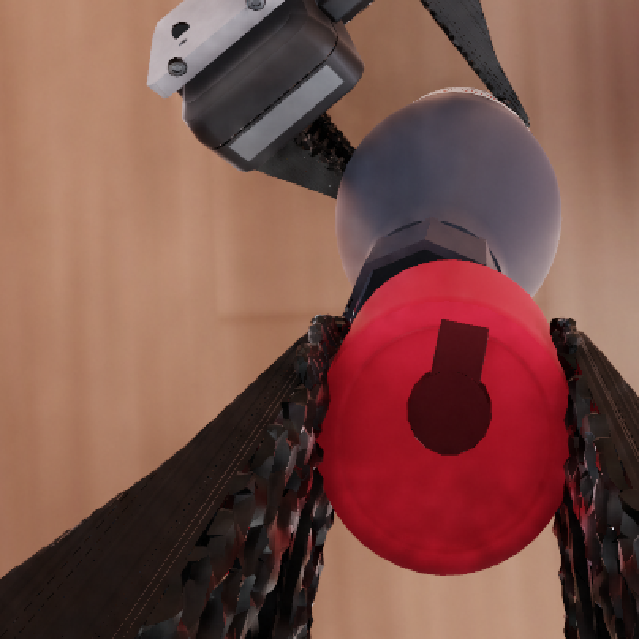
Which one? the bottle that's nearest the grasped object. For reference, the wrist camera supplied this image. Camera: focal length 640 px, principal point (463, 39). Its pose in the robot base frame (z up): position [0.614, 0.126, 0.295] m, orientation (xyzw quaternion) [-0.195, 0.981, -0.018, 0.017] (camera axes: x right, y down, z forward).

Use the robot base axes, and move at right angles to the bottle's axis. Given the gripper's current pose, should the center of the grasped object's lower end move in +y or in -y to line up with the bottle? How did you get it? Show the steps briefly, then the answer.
Move right ≈ -4.8 mm, along [-0.97, -0.24, 0.00]
Move away from the camera ≈ -4.1 mm, along [-0.24, 0.97, 0.00]
y: -4.8 × -0.24 + -4.1 × 0.97 = -2.8 mm
So: -y

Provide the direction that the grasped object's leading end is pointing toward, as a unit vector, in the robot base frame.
[-0.01, 0.04, -1.00]

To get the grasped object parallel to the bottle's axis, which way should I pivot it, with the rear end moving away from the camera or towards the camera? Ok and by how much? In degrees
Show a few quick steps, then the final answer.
If it were straight, the grasped object would be seen about 25° from end-on
It's seen about 23° from end-on
Its rear end leans 25 - 23 = 2° towards the camera, so its leading end points away from the camera
So: 2° away

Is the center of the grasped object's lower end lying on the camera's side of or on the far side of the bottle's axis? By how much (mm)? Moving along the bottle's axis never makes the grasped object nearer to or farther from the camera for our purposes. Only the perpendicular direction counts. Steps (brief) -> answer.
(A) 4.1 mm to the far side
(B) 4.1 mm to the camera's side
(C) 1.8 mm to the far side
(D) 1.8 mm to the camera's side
Leading end at (450, 369), bottle at (424, 328)
Gap along the axis ≈ 2.8 mm
Pushed straight on, it lands at (451, 360)
Its miss has a component of 27.2 px away from the camera
Scale that way ≈ 6.66 px/mm
Offset = 27.2 / 6.66 = 4.1 mm
So: A

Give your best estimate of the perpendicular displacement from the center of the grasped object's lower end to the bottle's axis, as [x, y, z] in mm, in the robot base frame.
[5.7, -2.8, 0.0]
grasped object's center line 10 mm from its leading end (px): (447, 401)
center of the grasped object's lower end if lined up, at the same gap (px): (422, 335)
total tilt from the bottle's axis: 2°
